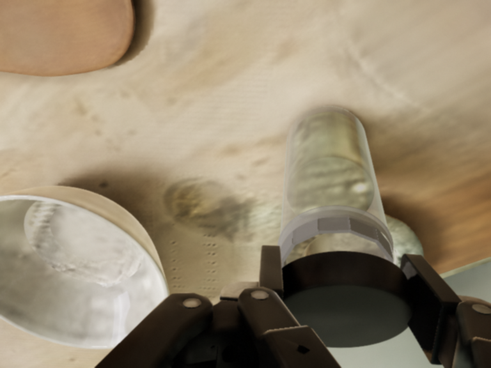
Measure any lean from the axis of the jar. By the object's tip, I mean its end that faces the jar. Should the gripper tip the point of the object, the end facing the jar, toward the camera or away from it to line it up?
Away from it
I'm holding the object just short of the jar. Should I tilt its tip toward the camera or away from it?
Away from the camera.
